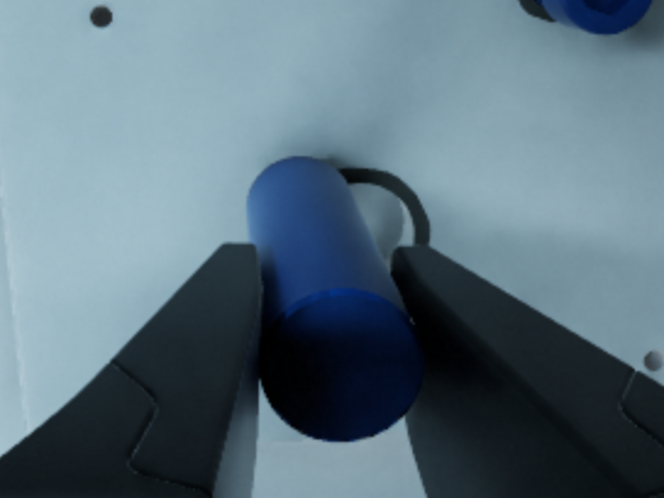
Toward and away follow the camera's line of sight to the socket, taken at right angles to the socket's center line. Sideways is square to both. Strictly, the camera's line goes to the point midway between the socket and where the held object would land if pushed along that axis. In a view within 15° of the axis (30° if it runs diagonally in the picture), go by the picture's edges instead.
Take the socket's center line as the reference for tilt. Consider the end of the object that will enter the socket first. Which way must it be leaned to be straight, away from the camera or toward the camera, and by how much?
Away from the camera, 1.8°

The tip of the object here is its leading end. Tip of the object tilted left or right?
Right

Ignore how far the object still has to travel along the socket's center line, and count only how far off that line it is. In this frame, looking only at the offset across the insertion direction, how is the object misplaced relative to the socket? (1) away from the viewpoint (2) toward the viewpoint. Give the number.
2

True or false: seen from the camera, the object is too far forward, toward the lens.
True

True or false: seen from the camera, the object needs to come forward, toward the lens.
False

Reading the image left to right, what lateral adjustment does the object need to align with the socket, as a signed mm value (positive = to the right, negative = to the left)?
+6.4 mm

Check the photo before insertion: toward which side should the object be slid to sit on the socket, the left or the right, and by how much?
The right, 6.4 mm

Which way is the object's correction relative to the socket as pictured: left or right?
Right
